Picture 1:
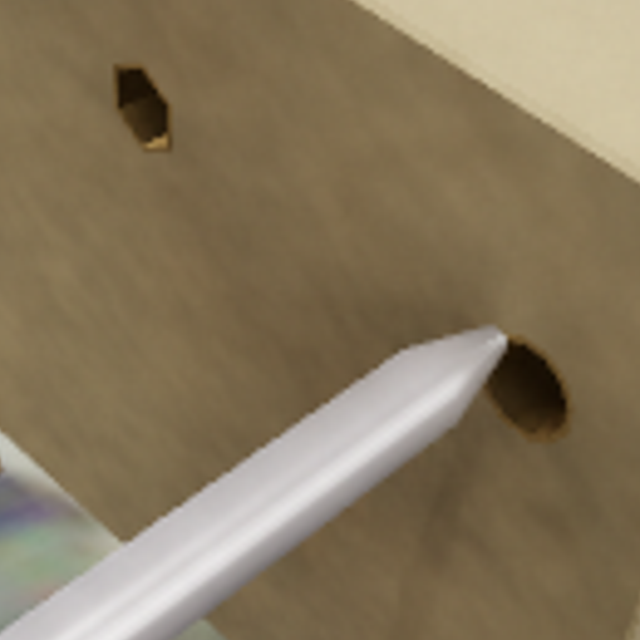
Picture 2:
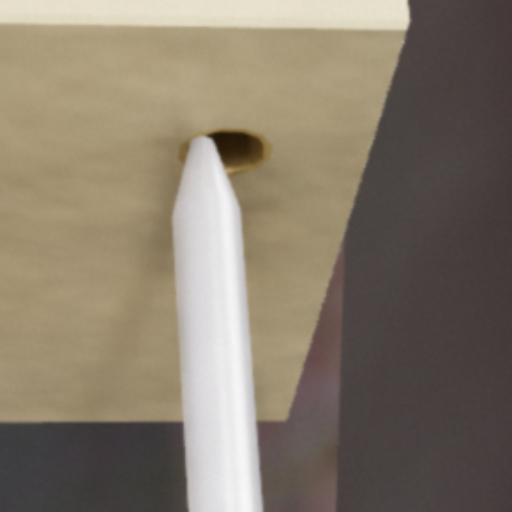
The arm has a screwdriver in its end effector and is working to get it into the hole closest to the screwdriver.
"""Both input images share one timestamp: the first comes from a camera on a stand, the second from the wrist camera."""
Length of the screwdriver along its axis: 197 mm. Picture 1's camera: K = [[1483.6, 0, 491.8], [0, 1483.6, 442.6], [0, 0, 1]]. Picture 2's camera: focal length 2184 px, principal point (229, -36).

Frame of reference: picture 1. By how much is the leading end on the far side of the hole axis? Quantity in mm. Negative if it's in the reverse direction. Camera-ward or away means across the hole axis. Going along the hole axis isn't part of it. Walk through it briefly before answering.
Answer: Picture 1: leading end at (495, 339), hole at (525, 389)
Picture 2: leading end at (201, 141), hole at (225, 152)
Let g be the gap along the axis, d the offset away from picture 1's camera, and s the offset downward in picture 1
s ≈ -3.4 mm
In picture 1 it looks -0.2 mm out along the axis: 0.78 g + 0.62 d + 0.02 s = -0.2
In picture 2 it looks -1.8 mm across the axis (right is positive): -0.63 d + 0.78 s = -1.8
Solving: g = 0.9 mm, d = -1.4 mm
Final answer: -1.4
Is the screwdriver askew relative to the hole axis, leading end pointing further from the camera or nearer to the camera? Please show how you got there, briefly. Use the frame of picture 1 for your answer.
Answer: Leading end at (495, 339)
20 mm back along its center line: (235, 528)
If it were straight, that would be at (230, 507)
The difference has a component of 8.9 px further from the camera
At about 8.94 px/mm, that's 8.9 / 8.94 = 1.0 mm
Its tail end leans asin(1.0 / 20) = 3° that way, so its leading end points nearer to the camera
Final answer: nearer
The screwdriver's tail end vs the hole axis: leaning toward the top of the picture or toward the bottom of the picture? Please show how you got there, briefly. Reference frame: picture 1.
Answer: Leading end at (495, 339)
20 mm back along its center line: (235, 528)
If it were straight, that would be at (230, 507)
The difference has a component of 19.2 px toward the bottom of the picture
At about 19.92 px/mm, that's 19.2 / 19.92 = 1.0 mm
Its tail end leans asin(1.0 / 20) = 3° that way, so its leading end points toward the top of the picture
Final answer: down
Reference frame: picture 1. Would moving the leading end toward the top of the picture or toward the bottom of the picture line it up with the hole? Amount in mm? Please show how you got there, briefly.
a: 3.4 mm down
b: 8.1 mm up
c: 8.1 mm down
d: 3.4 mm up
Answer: Leading end at (495, 339), hole at (525, 389)
Gap along the axis ≈ 0.9 mm
Pushed straight in, it lands at (505, 332)
Its miss has a component of 58.0 px toward the top of the picture
Scale that way ≈ 17.05 px/mm
Offset = 58.0 / 17.05 = 3.4 mm
Final answer: a
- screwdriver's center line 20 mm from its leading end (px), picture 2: (216, 389)
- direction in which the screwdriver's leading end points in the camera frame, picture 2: [-0.06, -0.85, 0.53]
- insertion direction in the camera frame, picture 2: [-0.05, -0.81, 0.58]
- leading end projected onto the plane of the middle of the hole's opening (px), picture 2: (201, 132)
